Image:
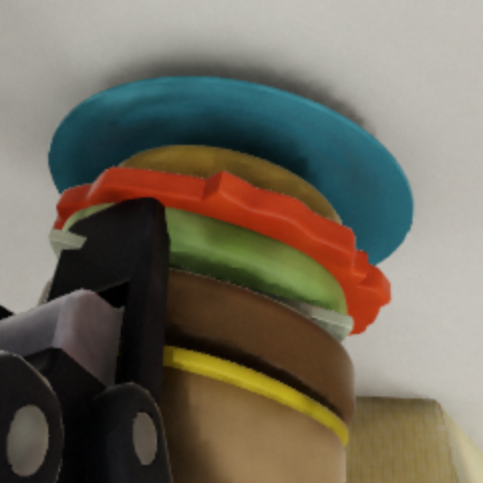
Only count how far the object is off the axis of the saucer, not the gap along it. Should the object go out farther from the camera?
Yes
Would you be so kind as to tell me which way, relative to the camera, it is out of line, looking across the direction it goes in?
Toward the camera
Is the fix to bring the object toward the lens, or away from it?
Away from the lens, 5.2 mm.
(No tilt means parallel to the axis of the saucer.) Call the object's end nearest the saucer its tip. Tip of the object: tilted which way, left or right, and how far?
1.6° to the right
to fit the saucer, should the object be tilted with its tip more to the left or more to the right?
left
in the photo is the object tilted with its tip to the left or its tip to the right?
right
